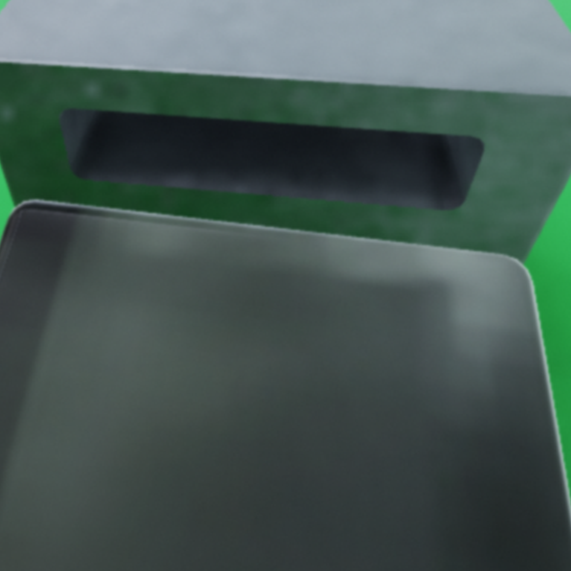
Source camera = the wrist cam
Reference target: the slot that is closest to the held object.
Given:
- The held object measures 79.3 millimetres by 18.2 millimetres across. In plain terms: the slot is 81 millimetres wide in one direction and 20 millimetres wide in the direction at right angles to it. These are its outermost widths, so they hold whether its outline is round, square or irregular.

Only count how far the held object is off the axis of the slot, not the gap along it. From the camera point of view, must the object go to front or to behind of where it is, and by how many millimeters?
To behind, 3.4 mm
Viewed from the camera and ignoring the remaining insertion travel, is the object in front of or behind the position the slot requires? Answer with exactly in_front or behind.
in_front
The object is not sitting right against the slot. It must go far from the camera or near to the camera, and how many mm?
Far from the camera, by 3.4 mm.
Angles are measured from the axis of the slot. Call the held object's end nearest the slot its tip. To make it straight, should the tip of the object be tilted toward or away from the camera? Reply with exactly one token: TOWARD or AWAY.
AWAY
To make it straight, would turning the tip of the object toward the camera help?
No
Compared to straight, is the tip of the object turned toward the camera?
Yes
